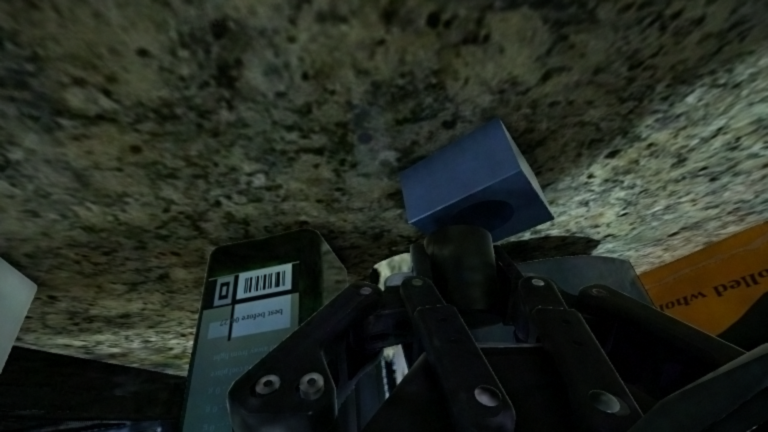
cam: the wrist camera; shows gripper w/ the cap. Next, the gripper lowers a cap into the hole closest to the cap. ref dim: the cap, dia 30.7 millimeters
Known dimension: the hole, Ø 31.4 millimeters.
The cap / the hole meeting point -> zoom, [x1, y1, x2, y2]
[390, 170, 570, 350]
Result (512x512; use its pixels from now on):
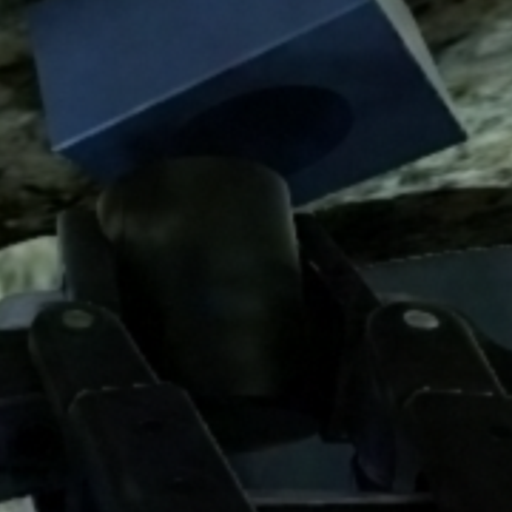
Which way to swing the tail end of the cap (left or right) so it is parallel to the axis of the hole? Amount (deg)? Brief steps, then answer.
Leading end at [191, 202]
30 mm back along its center line: [210, 382]
If it were straight, that would be at [238, 378]
The difference has a component of 27.5 px left
At about 6.83 px/mm, that's 27.5 / 6.83 = 4.0 mm
Its tail end leans asin(4.0 / 30) = 8° that way, so its leading end points right
So: Right, 8 deg
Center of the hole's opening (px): [258, 140]
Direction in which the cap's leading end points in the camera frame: [0.02, -0.86, 0.52]
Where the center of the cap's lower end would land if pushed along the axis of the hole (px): [180, 162]
